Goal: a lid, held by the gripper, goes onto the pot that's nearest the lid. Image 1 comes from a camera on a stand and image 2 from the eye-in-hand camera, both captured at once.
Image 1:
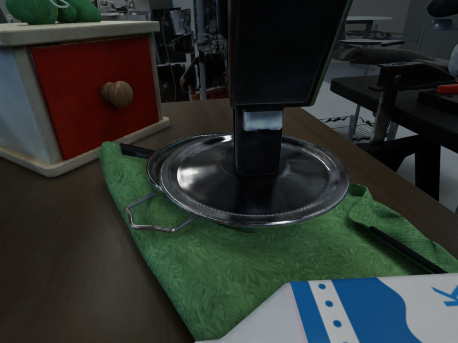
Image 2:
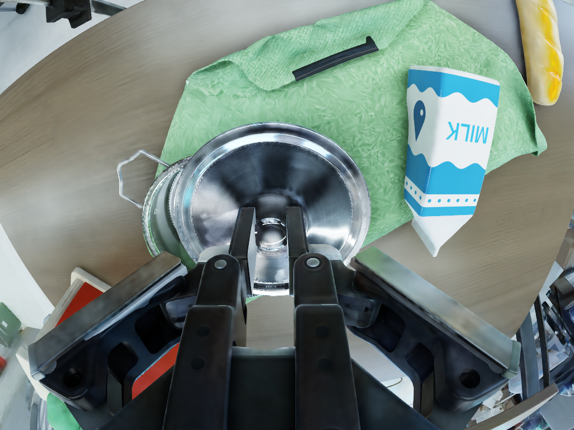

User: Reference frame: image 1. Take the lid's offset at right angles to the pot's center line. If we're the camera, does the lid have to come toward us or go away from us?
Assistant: away from us

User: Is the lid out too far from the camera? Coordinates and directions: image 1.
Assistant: No

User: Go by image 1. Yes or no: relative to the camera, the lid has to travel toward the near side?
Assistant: No

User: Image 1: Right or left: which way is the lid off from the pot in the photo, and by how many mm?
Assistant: Right, 16.3 mm

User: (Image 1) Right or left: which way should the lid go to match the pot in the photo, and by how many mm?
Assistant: Left, 16.3 mm

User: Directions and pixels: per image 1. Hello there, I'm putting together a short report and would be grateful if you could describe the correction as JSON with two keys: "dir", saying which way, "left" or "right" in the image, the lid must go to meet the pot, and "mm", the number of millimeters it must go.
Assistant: {"dir": "left", "mm": 16.3}
